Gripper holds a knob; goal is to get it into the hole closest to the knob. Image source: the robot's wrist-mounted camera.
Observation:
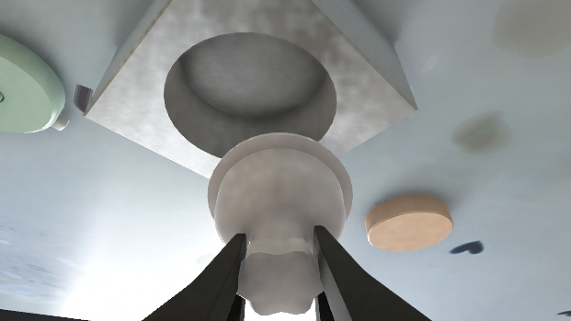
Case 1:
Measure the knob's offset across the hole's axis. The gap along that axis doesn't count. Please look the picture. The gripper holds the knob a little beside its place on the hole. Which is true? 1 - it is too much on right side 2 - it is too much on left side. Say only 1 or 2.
1
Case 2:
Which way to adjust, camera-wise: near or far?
Near.
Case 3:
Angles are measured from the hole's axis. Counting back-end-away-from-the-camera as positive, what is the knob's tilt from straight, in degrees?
-22 degrees
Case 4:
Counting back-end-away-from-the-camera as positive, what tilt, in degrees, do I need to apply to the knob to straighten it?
22 degrees
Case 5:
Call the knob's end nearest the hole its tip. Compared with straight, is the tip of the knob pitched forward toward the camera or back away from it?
The tip is pitched back away from the camera.
